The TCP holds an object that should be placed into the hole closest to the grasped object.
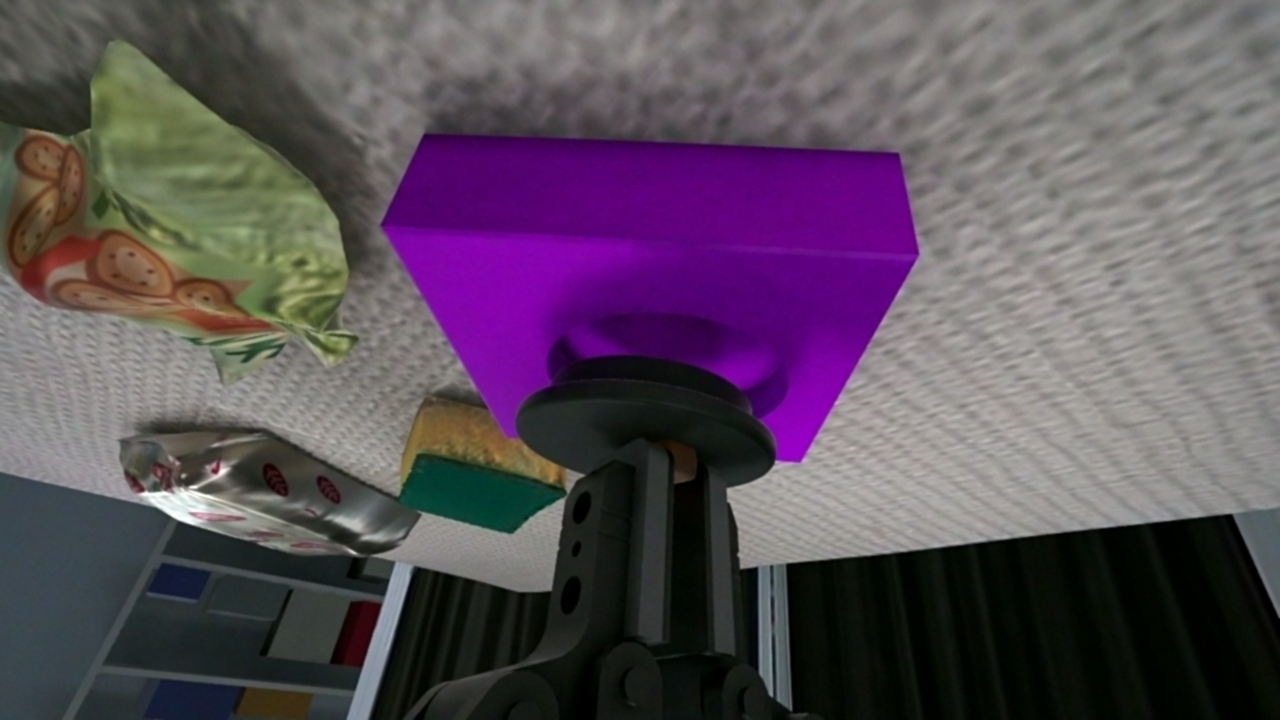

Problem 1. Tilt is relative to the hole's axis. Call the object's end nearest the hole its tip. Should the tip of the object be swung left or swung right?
It should be swung left.
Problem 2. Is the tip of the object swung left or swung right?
It's swung right.
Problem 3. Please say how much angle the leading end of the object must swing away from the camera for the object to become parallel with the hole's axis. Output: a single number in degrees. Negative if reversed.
3
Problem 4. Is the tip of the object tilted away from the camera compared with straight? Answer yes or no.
no
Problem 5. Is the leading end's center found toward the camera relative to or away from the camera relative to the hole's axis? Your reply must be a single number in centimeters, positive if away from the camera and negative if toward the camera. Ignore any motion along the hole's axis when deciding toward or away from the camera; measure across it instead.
-0.82
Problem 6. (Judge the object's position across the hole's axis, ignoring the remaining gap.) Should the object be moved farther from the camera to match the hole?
Yes
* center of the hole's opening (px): (665, 383)
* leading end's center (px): (649, 403)
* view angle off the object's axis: 67°
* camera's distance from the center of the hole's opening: 14.6 cm
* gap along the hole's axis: 1.03 cm
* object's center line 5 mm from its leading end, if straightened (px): (647, 422)
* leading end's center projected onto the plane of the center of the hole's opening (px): (653, 366)
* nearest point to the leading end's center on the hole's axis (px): (662, 419)
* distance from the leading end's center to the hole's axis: 0.89 cm
